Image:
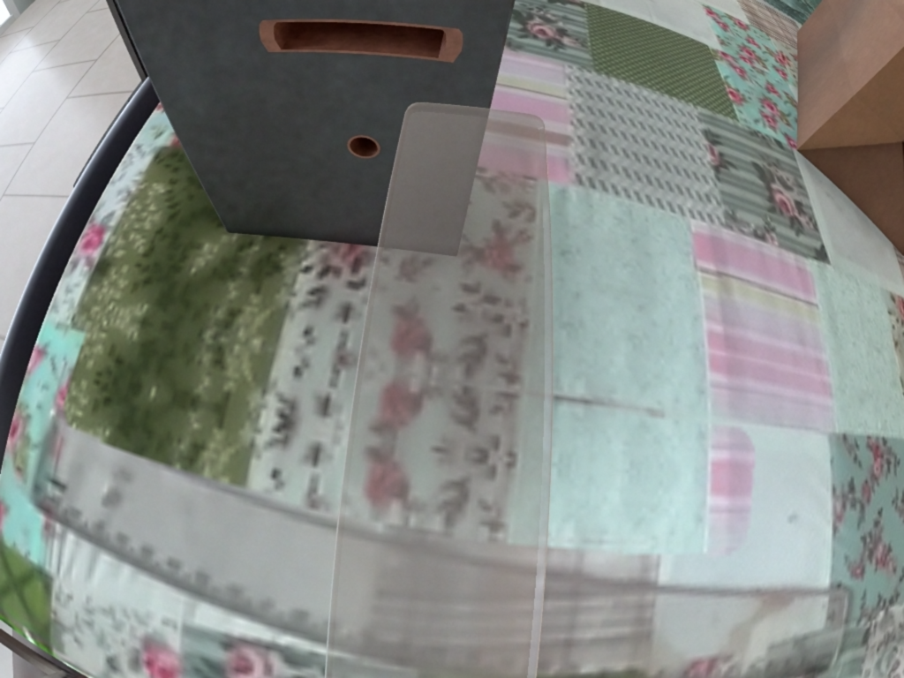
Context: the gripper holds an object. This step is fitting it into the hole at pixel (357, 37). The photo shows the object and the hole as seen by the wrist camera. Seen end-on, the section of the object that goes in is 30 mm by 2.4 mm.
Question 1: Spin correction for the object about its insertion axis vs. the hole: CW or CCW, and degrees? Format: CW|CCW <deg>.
CW 3
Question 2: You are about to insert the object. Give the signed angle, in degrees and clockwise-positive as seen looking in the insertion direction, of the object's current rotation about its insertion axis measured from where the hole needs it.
-3°
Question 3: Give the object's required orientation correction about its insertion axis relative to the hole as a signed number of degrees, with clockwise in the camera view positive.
3°
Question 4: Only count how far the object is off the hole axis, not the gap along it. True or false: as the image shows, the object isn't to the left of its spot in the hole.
True
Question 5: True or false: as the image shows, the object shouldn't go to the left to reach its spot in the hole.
False
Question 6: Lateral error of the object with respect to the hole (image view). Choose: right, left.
Right
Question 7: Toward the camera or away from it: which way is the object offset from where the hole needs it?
Away
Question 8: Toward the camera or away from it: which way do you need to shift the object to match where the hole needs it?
Toward
